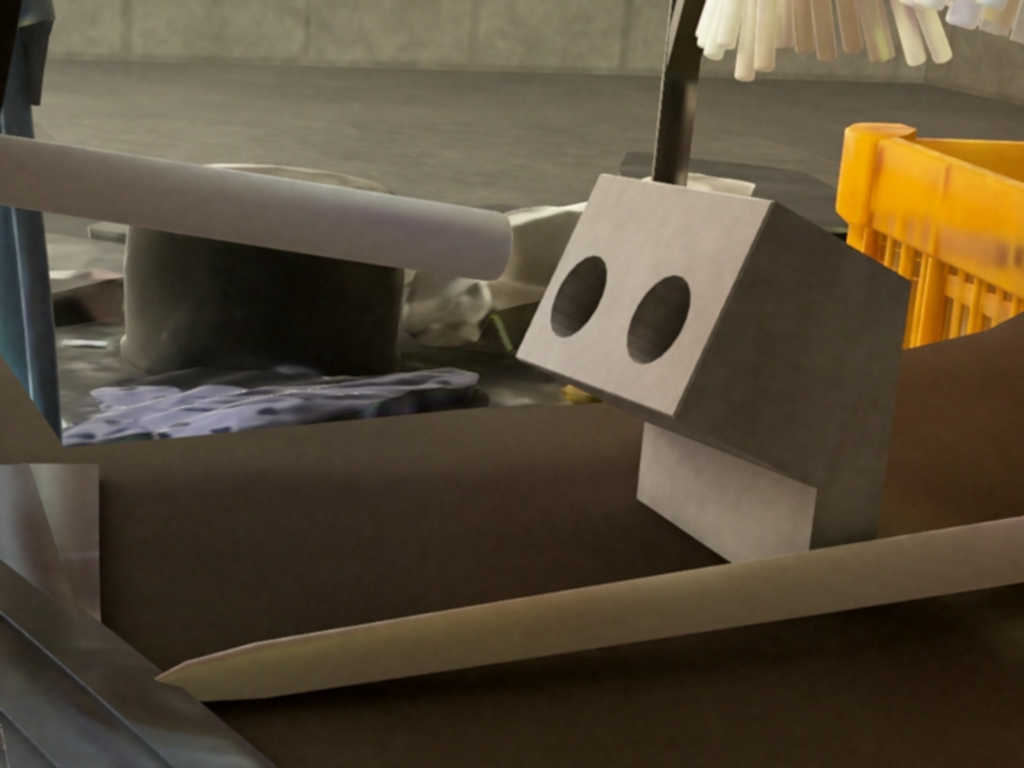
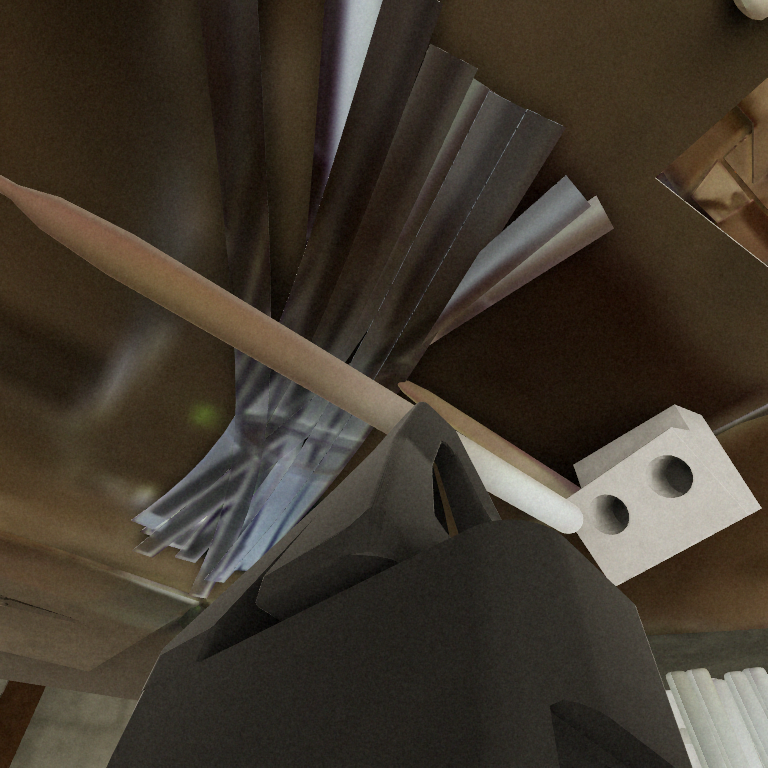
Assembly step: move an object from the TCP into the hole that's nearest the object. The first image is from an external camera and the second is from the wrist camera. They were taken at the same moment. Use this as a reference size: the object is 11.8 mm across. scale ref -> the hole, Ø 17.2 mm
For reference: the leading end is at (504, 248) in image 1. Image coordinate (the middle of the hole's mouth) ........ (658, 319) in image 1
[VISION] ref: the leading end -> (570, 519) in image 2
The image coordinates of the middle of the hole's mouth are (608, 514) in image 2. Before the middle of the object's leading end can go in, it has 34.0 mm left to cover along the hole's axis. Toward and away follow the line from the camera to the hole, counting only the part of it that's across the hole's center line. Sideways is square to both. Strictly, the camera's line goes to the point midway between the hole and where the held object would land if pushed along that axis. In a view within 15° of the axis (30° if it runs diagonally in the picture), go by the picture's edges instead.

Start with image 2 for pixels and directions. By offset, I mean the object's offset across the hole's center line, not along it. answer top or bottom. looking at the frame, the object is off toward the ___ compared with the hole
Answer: top
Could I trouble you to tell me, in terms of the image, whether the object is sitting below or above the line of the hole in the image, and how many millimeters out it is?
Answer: Above, 1 mm
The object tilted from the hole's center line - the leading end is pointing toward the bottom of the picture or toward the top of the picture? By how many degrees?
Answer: 19° down
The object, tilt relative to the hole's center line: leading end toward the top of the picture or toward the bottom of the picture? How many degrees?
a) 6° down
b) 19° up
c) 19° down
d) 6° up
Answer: c
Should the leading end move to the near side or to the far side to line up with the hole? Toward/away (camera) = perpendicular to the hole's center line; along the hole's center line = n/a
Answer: Near side
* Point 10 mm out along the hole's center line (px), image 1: (614, 296)
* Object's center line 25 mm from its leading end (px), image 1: (359, 225)
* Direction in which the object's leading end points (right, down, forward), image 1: [0.94, 0.13, 0.30]
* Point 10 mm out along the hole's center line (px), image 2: (599, 516)
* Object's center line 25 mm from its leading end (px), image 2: (539, 501)
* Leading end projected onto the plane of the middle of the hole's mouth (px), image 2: (602, 513)
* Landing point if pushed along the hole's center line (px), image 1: (659, 329)
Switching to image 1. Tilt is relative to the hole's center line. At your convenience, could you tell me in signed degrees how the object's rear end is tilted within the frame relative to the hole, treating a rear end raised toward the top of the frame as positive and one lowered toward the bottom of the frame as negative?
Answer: -18°
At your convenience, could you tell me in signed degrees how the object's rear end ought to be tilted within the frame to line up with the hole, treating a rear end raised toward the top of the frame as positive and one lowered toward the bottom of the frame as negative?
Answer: +18°
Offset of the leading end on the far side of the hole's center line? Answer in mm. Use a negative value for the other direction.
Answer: -2
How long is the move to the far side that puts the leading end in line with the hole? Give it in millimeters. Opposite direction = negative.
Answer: 2
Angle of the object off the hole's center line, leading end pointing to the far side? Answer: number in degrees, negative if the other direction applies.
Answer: -8
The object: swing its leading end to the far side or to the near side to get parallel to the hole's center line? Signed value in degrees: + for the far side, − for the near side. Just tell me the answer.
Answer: 8
